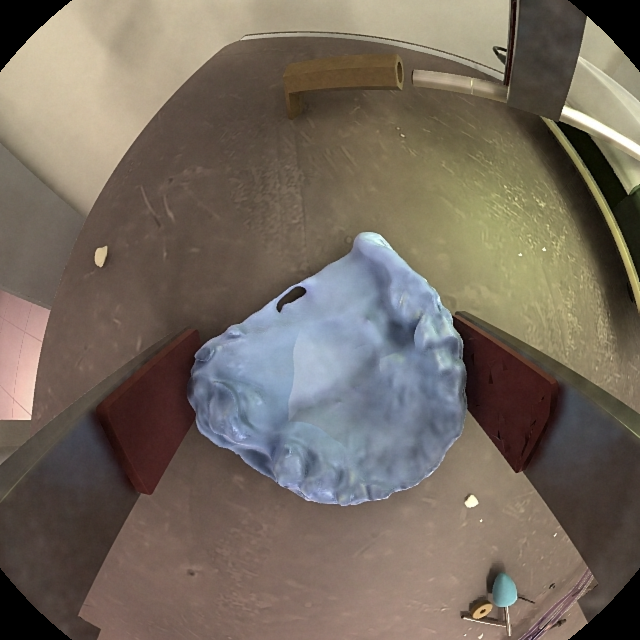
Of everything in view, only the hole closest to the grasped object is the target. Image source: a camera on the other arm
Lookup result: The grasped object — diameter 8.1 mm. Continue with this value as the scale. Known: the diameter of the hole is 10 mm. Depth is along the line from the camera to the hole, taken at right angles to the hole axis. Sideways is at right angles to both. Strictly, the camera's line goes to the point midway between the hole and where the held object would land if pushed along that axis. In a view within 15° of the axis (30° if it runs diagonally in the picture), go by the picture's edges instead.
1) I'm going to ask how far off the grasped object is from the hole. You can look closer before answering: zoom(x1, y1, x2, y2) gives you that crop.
zoom(370, 10, 470, 110)
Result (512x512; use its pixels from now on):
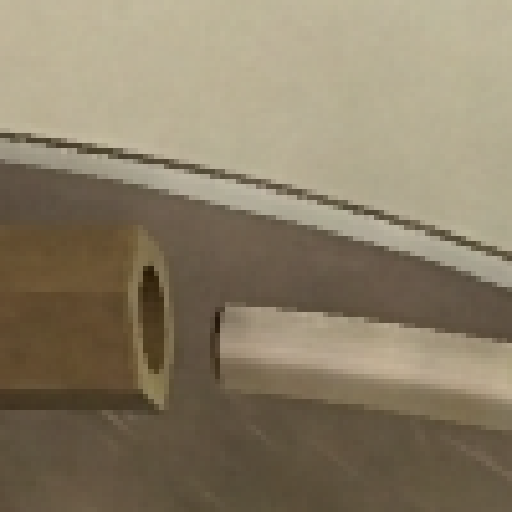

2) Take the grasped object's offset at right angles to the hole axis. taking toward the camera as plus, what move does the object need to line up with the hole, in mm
+5.9 mm

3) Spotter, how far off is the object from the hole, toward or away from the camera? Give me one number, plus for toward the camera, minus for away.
-5.9 mm

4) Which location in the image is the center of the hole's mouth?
(153, 319)

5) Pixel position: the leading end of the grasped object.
(218, 346)

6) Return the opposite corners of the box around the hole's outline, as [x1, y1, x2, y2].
[139, 265, 165, 374]

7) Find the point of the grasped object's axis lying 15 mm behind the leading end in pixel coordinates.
(396, 368)

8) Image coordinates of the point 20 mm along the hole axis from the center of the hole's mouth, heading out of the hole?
(402, 338)

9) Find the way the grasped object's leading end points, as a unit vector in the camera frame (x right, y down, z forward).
[-0.90, -0.27, 0.34]

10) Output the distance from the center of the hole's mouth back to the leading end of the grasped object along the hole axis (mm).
4.2 mm

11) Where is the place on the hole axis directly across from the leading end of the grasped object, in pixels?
(204, 321)

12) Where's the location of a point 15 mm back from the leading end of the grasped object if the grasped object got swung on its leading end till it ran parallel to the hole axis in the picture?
(396, 362)

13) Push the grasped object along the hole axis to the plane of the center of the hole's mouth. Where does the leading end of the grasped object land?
(168, 344)
